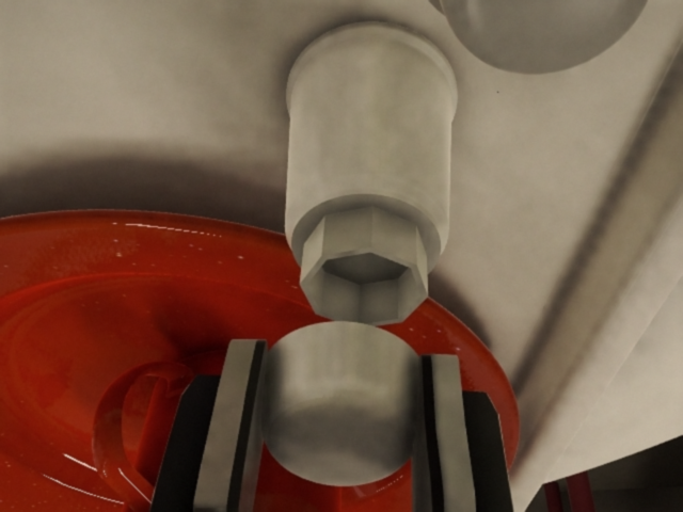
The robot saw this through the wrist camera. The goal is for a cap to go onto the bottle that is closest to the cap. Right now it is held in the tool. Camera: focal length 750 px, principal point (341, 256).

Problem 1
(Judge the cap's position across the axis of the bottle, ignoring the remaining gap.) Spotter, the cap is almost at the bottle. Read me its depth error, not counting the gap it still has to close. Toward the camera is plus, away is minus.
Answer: -6.3 mm
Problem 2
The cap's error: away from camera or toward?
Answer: Away from the camera.
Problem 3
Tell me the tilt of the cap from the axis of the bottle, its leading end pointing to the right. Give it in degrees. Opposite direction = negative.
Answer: 0
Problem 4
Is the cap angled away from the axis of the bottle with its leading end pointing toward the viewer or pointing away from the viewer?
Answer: Away
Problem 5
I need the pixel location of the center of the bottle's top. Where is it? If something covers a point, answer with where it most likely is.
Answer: (364, 290)
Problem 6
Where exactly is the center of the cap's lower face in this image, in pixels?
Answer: (343, 380)
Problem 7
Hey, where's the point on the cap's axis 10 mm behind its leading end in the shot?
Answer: (340, 421)
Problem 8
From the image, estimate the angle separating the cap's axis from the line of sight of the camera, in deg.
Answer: 49
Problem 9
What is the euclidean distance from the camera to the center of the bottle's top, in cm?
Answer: 15.4 cm
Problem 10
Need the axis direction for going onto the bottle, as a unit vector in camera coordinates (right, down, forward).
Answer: [0.05, -0.74, 0.67]
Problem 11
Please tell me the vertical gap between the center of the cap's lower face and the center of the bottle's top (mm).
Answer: 17.8
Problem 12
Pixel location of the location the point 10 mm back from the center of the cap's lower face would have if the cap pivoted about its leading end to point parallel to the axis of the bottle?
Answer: (340, 426)
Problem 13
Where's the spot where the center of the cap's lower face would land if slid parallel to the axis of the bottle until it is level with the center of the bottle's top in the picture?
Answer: (347, 308)
